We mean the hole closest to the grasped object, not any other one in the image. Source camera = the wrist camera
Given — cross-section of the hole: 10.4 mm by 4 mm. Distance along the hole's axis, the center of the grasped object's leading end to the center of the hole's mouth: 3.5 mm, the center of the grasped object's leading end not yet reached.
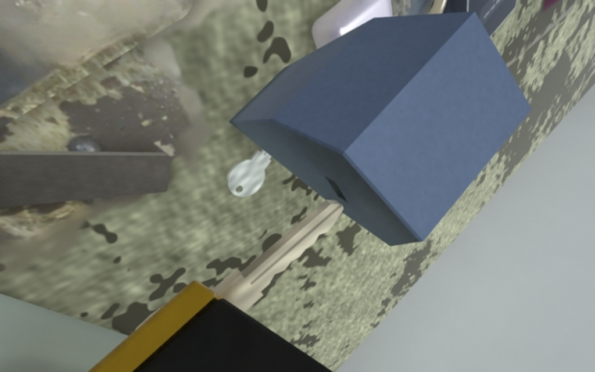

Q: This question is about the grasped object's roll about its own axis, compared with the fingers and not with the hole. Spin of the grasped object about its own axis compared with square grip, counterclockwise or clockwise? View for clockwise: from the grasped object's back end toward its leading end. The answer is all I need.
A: Clockwise
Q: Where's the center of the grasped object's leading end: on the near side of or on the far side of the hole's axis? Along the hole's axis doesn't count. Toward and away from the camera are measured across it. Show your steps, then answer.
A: Leading end at (339, 203), hole at (336, 189)
Gap along the axis ≈ 3.5 mm
Pushed straight in, it lands at (348, 194)
Its miss has a component of 4.3 px to the near side
Scale that way ≈ 0.78 px/mm
Offset = 4.3 / 0.78 = 5.5 mm
So: Near side
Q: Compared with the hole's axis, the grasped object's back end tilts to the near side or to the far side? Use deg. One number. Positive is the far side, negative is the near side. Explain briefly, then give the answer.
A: Leading end at (339, 203)
30 mm back along its center line: (253, 279)
If it were straight, that would be at (264, 287)
The difference has a component of 3.6 px to the near side
At about 0.99 px/mm, that's 3.6 / 0.99 = 3.6 mm
Its back end leans asin(3.6 / 30) = 7° that way, so its leading end points to the far side
So: -7
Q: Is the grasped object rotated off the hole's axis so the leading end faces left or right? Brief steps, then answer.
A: Leading end at (339, 203)
30 mm back along its center line: (253, 279)
If it were straight, that would be at (264, 287)
The difference has a component of 13.4 px left
At about 3.96 px/mm, that's 13.4 / 3.96 = 3.4 mm
Its back end leans asin(3.4 / 30) = 7° that way, so its leading end points right
So: Right
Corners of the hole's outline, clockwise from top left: (325, 177), (335, 182), (347, 201), (338, 195)
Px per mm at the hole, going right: 3.3
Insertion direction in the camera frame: [0.68, -0.72, 0.12]
